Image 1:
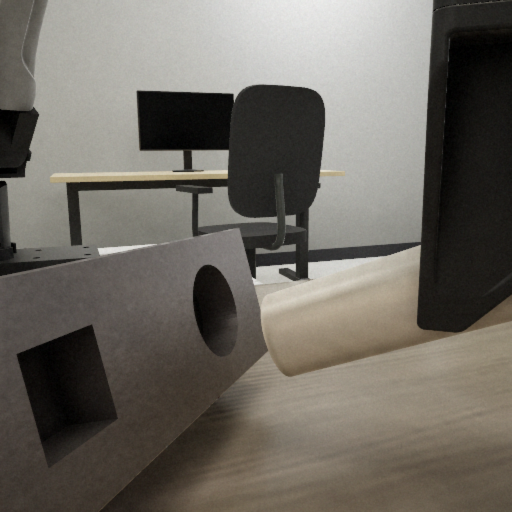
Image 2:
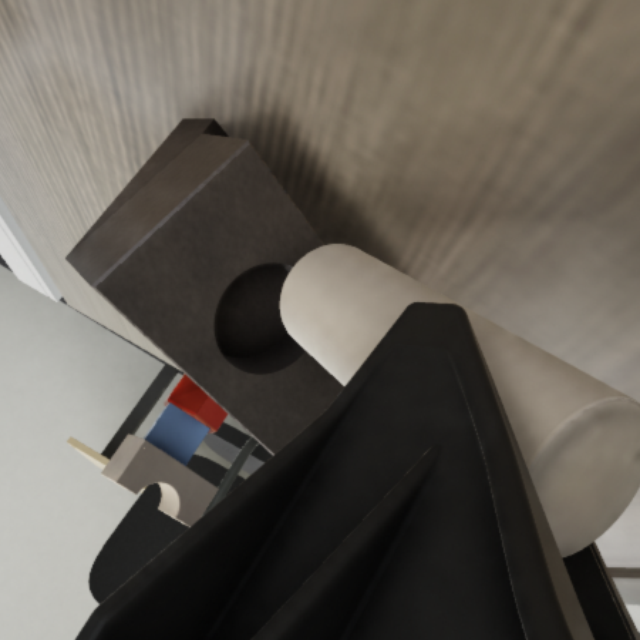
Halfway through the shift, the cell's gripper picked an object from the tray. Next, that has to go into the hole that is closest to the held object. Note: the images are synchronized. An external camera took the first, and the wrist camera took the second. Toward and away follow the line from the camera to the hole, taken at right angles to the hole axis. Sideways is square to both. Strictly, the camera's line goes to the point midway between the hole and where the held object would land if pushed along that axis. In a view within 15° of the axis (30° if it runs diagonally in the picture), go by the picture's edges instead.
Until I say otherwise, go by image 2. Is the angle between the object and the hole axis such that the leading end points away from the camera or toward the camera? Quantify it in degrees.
Away, 1°
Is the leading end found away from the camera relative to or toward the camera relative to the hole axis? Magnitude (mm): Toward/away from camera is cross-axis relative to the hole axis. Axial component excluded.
Away, 1.6 mm
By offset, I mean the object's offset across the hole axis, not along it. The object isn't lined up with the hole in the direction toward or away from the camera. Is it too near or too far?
Too far
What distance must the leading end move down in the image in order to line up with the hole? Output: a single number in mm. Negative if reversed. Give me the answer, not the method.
13.5
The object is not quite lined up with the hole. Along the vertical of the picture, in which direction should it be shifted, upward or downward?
Downward
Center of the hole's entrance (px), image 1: (216, 310)
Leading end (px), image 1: (280, 334)
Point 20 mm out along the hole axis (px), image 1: (268, 299)
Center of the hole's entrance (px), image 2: (269, 320)
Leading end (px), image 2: (331, 298)
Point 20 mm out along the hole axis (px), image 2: (302, 341)
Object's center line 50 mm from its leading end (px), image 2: (441, 377)
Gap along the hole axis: 19.7 mm
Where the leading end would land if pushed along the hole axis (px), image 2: (296, 281)
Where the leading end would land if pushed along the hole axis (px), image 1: (229, 344)
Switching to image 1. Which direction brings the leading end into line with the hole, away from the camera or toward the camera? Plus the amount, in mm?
Toward, 5.0 mm
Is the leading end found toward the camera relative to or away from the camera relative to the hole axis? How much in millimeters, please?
Away, 5.0 mm
